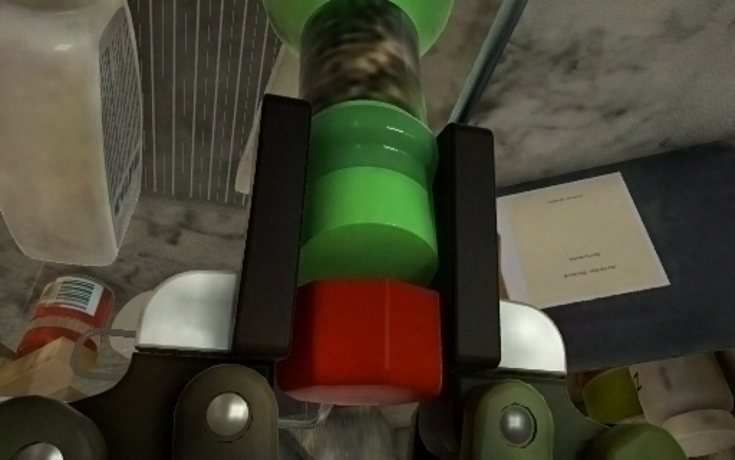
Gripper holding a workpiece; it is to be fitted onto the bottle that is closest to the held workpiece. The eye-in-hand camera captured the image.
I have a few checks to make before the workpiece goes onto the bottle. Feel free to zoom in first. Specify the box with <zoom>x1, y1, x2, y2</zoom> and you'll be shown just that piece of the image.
<zoom>150, 140, 450, 440</zoom>
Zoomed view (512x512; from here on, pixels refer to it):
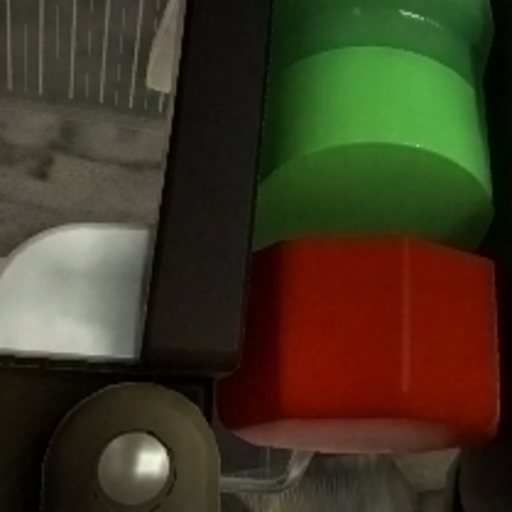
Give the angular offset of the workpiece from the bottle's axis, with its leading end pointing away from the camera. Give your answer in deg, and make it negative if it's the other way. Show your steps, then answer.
If it were straight, the workpiece would be seen about 56° from end-on
It's seen about 73° from end-on
Its back end leans 73 - 56 = 17° away from the camera, so its leading end points toward the camera
=> -17
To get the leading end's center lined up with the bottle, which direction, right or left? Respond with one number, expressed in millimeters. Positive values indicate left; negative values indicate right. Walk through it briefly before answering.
Leading end at (363, 279), bottle at (370, 224)
Gap along the axis ≈ 4.0 mm
Pushed straight on, it lands at (362, 241)
Its miss has a component of 8.1 px left
Scale that way ≈ 11.24 px/mm
Offset = 8.1 / 11.24 = 0.7 mm
=> -0.7
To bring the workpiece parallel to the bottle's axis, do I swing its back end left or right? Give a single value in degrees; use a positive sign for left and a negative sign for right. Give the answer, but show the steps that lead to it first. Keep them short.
Leading end at (363, 279)
10 mm back along its center line: (362, 394)
If it were straight, that would be at (365, 382)
The difference has a component of 3.5 px left
At about 12.18 px/mm, that's 3.5 / 12.18 = 0.3 mm
Its back end leans asin(0.3 / 10) = 2° that way, so its leading end points right
=> -2
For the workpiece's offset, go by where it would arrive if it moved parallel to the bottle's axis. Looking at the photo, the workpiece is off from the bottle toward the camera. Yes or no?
No
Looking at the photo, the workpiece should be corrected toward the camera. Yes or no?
Yes
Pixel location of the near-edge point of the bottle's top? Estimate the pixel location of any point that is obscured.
(368, 140)
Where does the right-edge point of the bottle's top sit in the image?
(495, 221)
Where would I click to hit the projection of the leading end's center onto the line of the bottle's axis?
(371, 261)
